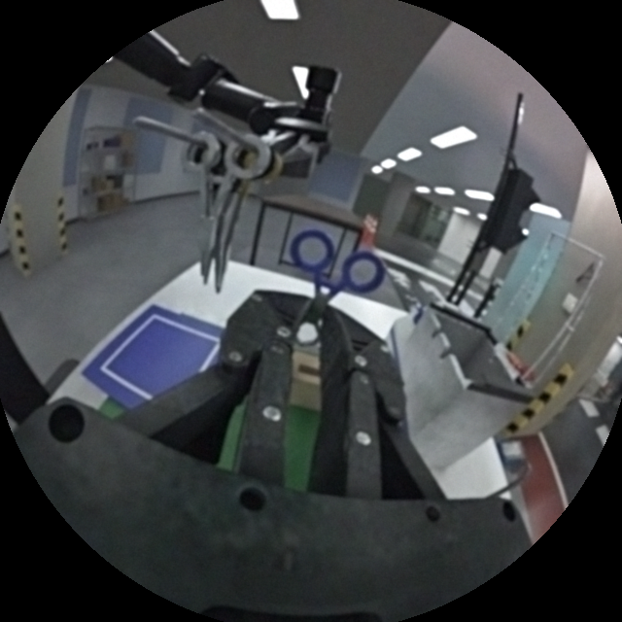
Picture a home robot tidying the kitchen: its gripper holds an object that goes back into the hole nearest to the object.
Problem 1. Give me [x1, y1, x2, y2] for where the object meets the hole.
[200, 210, 380, 390]
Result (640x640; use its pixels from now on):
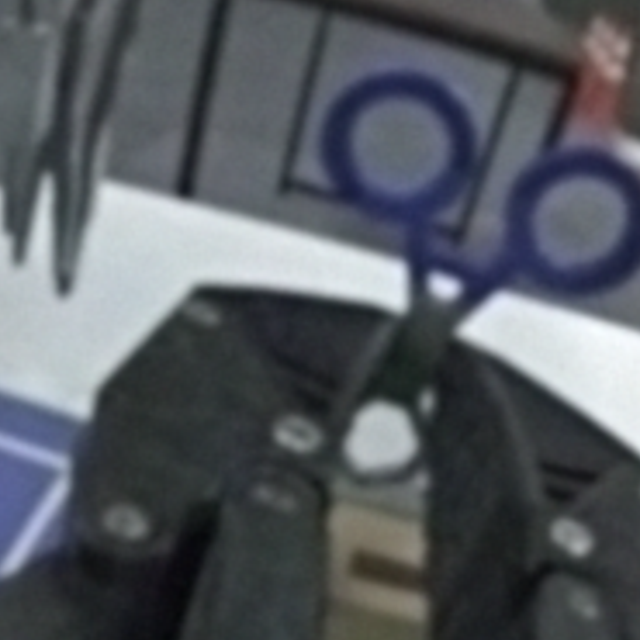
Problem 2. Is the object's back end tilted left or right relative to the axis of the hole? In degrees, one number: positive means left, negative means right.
-5
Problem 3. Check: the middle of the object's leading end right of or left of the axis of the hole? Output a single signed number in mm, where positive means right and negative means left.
-18.1
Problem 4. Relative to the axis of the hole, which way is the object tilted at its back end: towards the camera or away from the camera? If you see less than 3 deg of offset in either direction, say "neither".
Away
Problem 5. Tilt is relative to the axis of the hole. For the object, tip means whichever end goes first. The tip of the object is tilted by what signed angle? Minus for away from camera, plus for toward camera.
+4°
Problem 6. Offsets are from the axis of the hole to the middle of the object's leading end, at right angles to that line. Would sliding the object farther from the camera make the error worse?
Yes
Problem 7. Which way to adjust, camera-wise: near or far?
Near.
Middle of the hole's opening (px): (412, 578)
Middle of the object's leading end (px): (357, 482)
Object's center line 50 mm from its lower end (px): (450, 276)
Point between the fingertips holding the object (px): (413, 357)
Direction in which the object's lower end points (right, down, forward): [-0.36, 0.81, 0.46]
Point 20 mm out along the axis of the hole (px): (440, 513)
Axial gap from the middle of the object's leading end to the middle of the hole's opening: 13.5 mm
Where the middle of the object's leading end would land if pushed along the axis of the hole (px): (343, 525)
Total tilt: 7 deg
